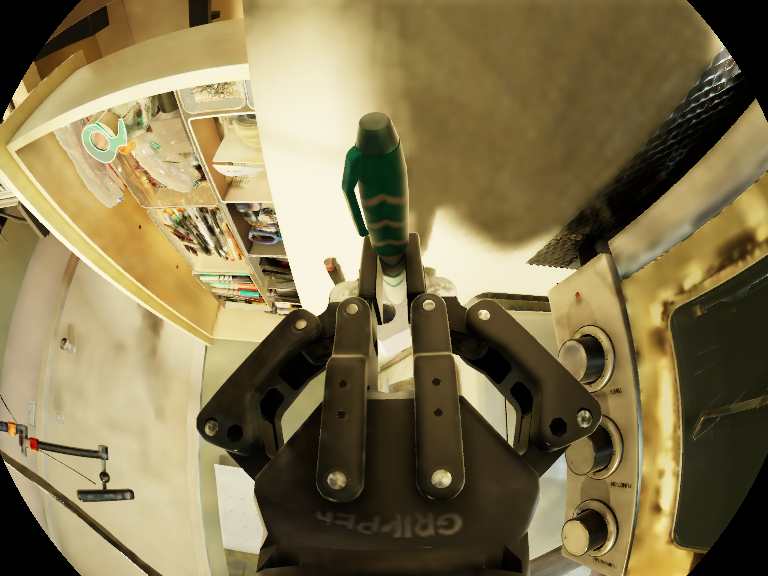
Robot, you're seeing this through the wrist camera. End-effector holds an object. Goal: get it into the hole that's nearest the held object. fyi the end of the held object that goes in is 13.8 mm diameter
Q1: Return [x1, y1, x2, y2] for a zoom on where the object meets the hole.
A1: [350, 250, 450, 350]
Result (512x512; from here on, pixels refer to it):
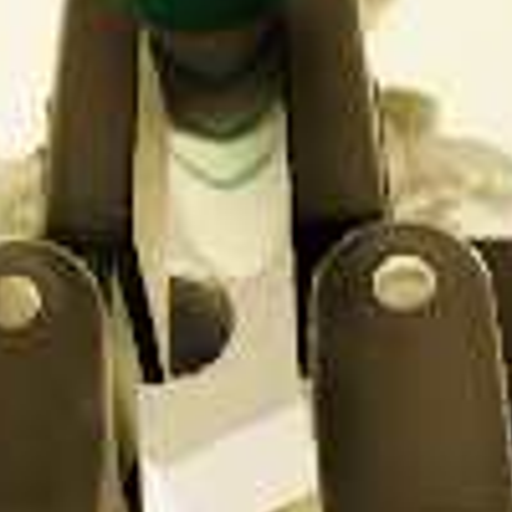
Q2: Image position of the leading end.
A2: [239, 248]
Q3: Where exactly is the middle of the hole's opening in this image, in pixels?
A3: [173, 319]
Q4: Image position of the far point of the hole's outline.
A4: [162, 263]
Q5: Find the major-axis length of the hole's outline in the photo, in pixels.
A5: 122 px
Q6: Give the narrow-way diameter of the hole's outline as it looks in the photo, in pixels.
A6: 114 px
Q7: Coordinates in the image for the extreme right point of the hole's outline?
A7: [233, 307]
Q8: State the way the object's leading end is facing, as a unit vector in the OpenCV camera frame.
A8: [0.08, 0.32, 0.94]
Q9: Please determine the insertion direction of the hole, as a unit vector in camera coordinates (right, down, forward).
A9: [0.09, 0.40, 0.91]
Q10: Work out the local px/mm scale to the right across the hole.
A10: 6.9
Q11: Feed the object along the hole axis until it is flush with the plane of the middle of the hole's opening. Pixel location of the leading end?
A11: [245, 293]
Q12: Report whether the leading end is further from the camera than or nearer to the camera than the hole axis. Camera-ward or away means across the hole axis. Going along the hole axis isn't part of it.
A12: Further
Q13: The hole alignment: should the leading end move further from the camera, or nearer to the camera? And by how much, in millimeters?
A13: Nearer, 1.8 mm
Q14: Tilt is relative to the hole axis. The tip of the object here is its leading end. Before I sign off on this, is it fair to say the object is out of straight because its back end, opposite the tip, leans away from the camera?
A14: No
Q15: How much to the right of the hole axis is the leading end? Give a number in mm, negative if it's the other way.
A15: +11.0
